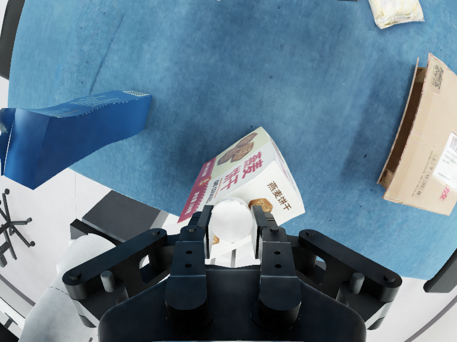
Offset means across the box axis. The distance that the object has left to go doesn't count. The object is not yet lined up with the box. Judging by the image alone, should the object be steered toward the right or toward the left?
Toward the left

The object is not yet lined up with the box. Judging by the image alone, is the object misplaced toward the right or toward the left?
Toward the right

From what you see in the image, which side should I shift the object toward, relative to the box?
The left

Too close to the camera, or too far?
Too close.

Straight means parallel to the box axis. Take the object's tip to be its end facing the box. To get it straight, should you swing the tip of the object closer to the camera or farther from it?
closer

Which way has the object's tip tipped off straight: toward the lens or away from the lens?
Away from the lens, by 19°.

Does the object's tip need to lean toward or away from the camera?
It needs to lean toward the camera.
